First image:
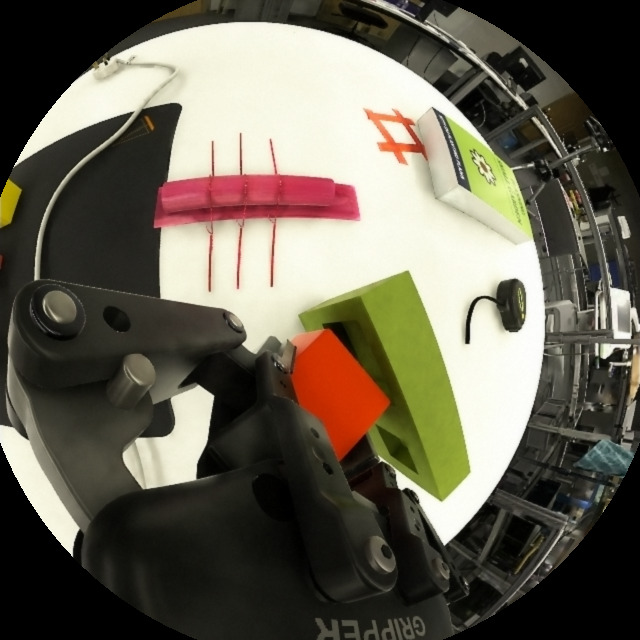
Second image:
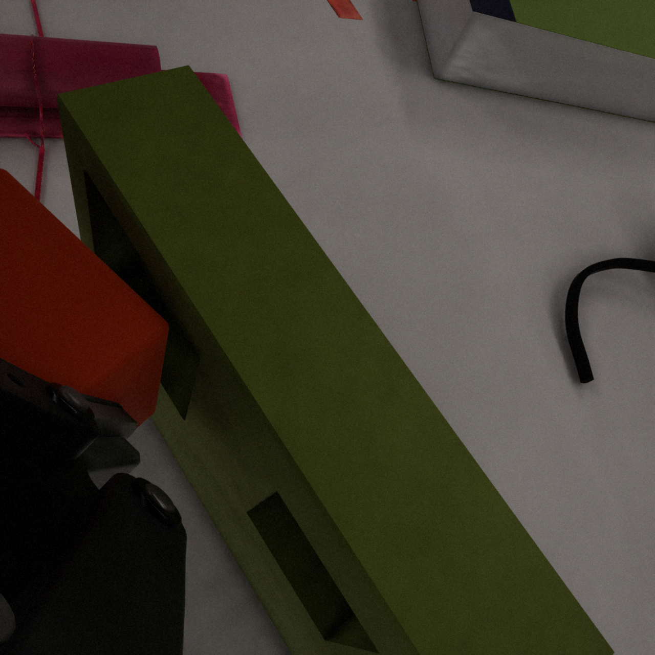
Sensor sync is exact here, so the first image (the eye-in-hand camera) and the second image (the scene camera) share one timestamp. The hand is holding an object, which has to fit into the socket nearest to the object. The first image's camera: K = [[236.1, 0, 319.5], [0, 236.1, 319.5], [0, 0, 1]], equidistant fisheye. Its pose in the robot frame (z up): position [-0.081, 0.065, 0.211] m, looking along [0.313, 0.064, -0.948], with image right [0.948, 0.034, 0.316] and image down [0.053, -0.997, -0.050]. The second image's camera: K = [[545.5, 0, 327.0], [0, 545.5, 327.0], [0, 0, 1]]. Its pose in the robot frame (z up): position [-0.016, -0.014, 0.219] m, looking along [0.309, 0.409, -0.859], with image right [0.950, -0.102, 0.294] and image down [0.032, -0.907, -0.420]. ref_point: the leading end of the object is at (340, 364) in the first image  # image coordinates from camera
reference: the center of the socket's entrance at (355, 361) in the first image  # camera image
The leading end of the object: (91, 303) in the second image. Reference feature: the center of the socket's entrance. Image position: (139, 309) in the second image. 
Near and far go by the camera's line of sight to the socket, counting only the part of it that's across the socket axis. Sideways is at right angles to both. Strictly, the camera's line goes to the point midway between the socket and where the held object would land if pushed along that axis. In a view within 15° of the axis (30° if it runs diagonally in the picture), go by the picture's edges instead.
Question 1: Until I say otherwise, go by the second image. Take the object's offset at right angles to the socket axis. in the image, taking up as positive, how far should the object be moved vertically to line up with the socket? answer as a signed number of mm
-5.9 mm
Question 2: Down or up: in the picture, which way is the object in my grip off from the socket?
up
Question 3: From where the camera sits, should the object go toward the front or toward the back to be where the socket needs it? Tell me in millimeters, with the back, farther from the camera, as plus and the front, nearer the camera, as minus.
+1.9 mm
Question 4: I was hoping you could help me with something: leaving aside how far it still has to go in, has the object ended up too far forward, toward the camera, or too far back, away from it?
forward
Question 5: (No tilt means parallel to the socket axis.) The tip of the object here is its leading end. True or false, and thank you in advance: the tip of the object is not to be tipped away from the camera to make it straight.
True
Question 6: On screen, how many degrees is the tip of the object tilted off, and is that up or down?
11°, up
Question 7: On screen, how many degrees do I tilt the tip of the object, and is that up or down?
11°, down
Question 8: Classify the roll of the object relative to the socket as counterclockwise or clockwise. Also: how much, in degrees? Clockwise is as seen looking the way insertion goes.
1° counterclockwise
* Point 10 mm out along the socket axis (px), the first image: (341, 370)
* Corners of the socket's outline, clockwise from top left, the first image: (321, 323), (357, 319), (396, 407), (353, 387)
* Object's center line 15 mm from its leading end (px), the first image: (321, 384)
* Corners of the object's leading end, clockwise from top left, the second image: (1, 161), (173, 323), (158, 411), (32, 289)
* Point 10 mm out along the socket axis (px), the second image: (101, 326)
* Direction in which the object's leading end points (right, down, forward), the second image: [0.60, -0.58, 0.56]
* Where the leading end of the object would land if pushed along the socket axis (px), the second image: (130, 287)
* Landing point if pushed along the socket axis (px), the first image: (355, 355)
